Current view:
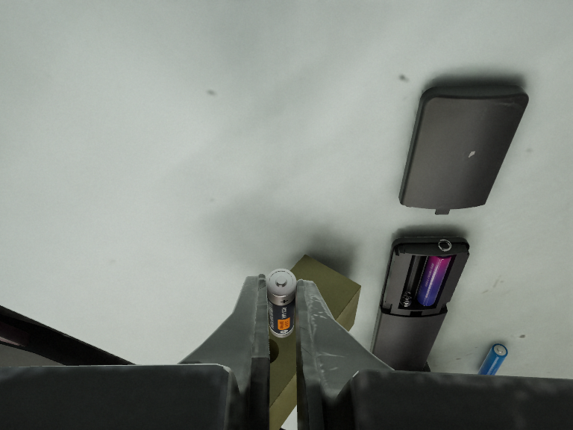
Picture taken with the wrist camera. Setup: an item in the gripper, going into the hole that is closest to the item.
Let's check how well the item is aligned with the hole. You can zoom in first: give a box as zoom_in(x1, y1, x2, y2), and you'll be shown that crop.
zoom_in(230, 240, 360, 370)
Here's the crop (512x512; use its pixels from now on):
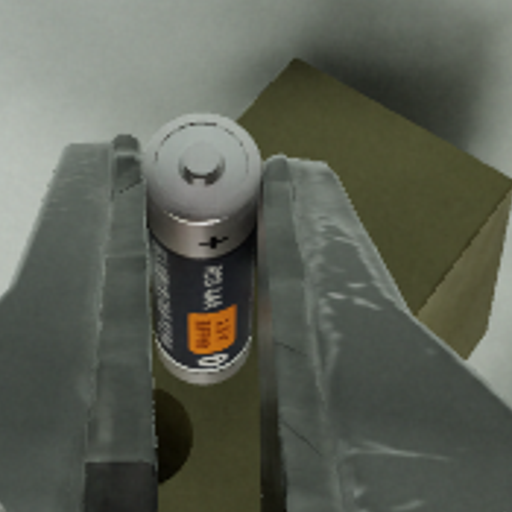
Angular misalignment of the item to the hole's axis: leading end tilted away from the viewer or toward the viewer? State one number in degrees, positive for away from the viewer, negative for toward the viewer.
+11
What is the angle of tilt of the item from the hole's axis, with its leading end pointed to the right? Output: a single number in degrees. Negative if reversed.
0
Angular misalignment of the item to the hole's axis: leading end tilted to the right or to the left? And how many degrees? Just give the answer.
0°
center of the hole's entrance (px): (137, 436)
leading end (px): (203, 338)
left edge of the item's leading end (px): (155, 343)
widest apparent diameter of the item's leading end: 96 px
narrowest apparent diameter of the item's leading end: 94 px
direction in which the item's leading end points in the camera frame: [-0.01, 0.56, 0.83]
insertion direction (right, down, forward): [0.01, 0.70, 0.71]
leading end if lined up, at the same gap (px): (127, 341)
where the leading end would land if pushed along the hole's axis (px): (207, 433)
